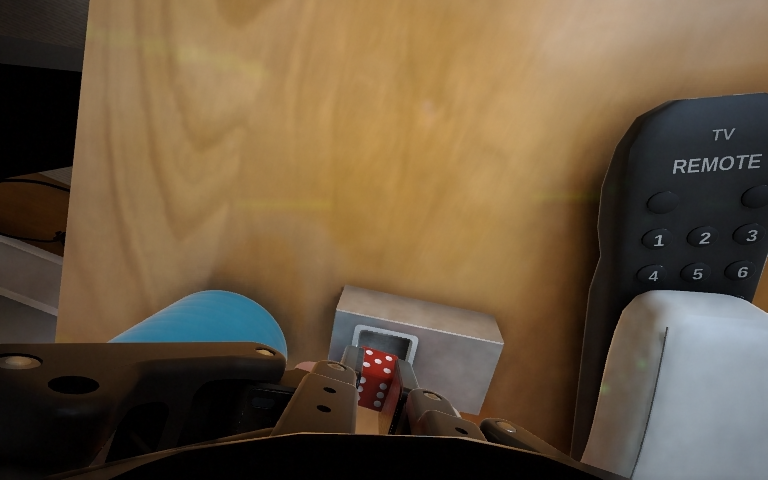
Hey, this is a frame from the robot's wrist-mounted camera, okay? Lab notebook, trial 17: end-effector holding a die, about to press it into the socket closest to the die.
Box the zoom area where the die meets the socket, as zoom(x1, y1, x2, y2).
zoom(340, 280, 470, 410)
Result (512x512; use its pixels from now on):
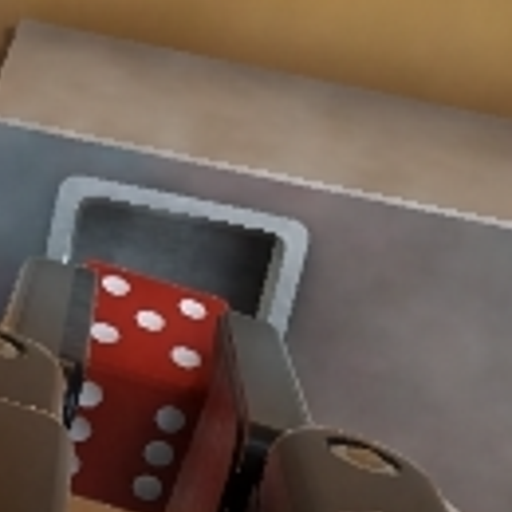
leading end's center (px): (137, 339)
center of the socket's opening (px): (163, 301)
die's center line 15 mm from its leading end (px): (118, 438)
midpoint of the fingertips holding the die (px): (122, 396)
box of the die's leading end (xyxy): [44, 252, 233, 423]
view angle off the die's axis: 35°
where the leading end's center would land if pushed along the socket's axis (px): (141, 316)
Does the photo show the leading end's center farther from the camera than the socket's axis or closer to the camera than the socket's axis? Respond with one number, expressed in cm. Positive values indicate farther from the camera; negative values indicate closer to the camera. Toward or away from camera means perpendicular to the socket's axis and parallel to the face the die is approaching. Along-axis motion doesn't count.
+0.22
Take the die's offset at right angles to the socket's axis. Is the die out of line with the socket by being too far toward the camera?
No
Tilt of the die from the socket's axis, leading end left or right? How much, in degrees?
right, 1°
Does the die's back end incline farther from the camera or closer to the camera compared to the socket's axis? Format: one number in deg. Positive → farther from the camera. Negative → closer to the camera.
-3
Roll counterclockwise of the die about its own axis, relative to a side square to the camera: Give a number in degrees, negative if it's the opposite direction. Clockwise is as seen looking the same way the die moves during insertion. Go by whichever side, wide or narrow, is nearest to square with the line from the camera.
-6
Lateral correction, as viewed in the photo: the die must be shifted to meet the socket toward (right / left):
Right
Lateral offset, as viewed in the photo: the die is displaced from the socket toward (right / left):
Left
